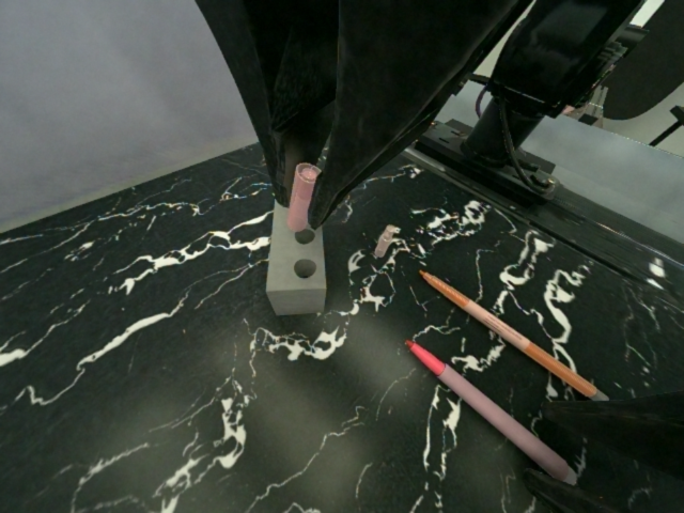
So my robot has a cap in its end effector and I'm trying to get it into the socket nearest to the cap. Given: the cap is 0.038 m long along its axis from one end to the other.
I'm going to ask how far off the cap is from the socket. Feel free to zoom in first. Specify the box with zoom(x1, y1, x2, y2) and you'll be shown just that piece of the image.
zoom(220, 150, 360, 290)
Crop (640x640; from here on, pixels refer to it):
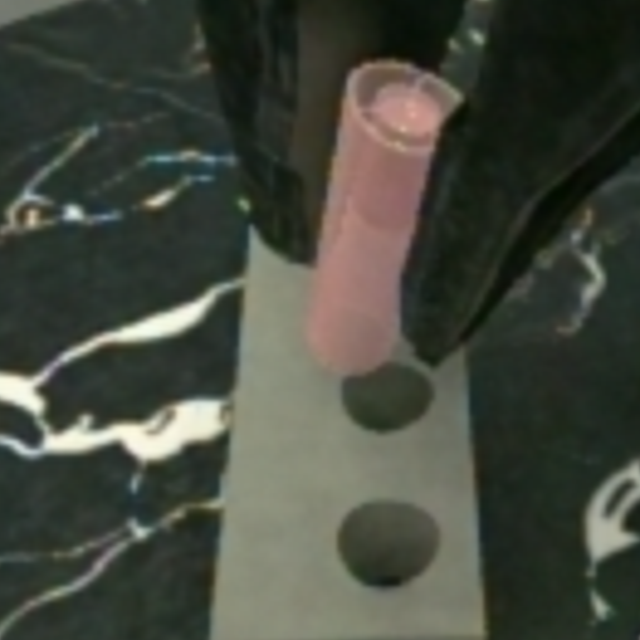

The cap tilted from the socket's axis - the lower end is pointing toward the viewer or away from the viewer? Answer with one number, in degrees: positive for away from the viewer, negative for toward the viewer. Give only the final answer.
7

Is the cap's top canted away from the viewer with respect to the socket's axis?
no

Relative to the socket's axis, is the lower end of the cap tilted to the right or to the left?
left

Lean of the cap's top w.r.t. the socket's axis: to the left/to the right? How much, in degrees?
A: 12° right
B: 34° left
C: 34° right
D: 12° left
A

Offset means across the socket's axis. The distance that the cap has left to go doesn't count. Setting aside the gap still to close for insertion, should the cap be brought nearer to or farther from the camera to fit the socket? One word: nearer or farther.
farther

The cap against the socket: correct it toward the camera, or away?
away
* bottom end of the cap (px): (349, 338)
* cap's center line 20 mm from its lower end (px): (376, 234)
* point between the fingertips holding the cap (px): (339, 310)
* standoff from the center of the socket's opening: 20 mm
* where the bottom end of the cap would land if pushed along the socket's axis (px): (357, 428)
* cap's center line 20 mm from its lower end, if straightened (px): (337, 217)
